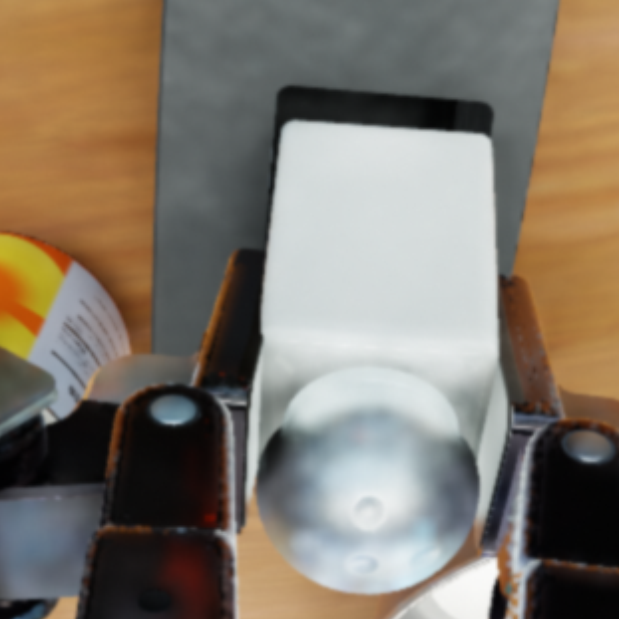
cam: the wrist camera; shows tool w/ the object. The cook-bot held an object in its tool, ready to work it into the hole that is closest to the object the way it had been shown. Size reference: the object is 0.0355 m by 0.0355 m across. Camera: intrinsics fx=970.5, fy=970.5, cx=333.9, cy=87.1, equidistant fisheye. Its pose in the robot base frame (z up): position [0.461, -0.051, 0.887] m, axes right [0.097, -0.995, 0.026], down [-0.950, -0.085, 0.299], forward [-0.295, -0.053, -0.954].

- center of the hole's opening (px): (375, 195)
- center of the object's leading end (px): (380, 217)
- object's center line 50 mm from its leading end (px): (372, 399)
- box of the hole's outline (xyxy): [261, 84, 495, 294]
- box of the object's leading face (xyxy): [276, 116, 492, 307]
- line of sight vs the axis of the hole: 24.1 deg
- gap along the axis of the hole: 4 mm
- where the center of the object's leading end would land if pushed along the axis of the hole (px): (378, 208)
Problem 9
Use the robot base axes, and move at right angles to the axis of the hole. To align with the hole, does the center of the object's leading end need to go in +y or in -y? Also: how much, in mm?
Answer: +y, 1 mm
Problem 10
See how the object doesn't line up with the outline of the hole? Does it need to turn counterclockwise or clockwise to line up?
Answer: clockwise
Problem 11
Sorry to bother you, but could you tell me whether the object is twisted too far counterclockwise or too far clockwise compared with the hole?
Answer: Counterclockwise
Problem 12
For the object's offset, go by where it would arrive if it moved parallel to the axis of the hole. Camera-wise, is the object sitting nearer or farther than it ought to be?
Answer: farther
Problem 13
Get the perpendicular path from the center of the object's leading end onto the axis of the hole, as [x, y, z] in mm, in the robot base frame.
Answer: [2.5, 0.9, 0.0]
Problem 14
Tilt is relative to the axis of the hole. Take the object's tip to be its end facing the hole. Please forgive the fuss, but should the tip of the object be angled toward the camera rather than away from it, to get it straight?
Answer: No
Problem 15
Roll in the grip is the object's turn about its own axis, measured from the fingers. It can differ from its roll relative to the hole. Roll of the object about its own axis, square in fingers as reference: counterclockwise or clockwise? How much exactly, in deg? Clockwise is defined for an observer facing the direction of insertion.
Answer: counterclockwise, 1.7 deg
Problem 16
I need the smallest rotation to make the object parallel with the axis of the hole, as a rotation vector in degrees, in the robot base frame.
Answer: [5, 4, 0]
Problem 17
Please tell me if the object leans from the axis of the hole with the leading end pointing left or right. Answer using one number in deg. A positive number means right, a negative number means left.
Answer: +5.5
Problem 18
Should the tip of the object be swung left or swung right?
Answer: It should be swung left.
